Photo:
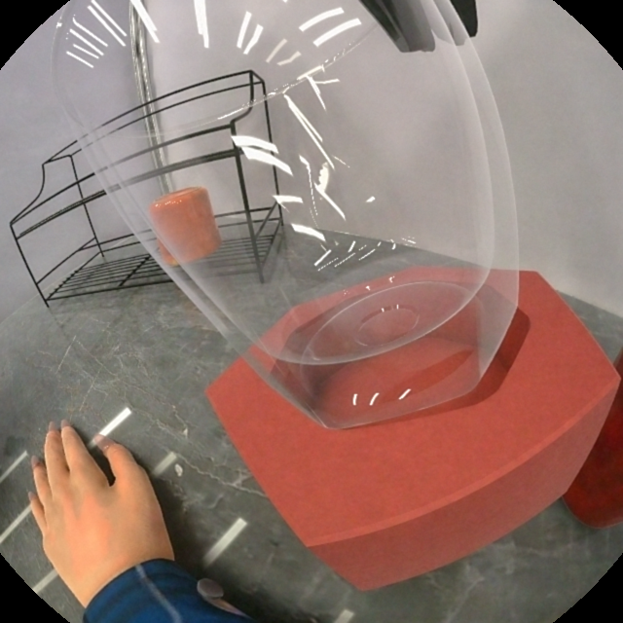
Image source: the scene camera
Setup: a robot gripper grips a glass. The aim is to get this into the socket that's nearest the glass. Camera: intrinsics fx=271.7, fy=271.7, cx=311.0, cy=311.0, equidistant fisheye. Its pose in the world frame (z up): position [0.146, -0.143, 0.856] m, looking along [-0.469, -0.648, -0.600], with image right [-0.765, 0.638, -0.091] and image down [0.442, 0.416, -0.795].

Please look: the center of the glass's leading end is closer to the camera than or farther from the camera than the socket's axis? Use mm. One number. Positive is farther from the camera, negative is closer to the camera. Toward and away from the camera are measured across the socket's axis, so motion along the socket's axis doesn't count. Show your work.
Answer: Leading end at [387, 329], socket at [395, 327]
Gap along the axis ≈ 5.2 mm
Pushed straight in, it lands at [391, 346]
Its miss has a component of 17.6 px closer to the camera
Scale that way ≈ 1.72 px/mm
Offset = 17.6 / 1.72 = 10.2 mm
=> -10.2
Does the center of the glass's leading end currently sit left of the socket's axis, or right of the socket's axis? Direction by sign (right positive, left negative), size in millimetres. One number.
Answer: -2.1
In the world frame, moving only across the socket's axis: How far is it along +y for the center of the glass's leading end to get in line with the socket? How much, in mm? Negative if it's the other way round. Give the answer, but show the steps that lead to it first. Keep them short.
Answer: Move right ≈ 2.1 mm, along [-0.69, 0.67, 0.26]
Move farther from the camera ≈ 10.2 mm, along [-0.72, -0.64, -0.25]
y: 2.1 × 0.67 + 10.2 × -0.64 = -5.1 mm
=> -5.1
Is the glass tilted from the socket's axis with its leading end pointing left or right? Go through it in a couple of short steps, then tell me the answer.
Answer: Leading end at [387, 329]
50 mm back along its center line: [302, 139]
If it were straight, that would be at [328, 132]
The difference has a component of 26.7 px left
At about 4.52 px/mm, that's 26.7 / 4.52 = 5.9 mm
Its rear end leans asin(5.9 / 50) = 7° that way, so its leading end points right
=> Right
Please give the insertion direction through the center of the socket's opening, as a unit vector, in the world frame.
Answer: [0.00, 0.36, -0.93]
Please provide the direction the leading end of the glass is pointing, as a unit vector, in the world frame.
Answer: [-0.12, 0.40, -0.91]
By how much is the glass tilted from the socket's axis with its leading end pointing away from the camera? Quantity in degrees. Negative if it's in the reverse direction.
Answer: 3
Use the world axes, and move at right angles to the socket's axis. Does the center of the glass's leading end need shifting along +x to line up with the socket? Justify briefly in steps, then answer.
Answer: Move right ≈ 2.1 mm, along [-0.69, 0.67, 0.26]
Move farther from the camera ≈ 10.2 mm, along [-0.72, -0.64, -0.25]
x: 2.1 × -0.69 + 10.2 × -0.72 = -8.8 mm
=> No
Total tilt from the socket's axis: 8°
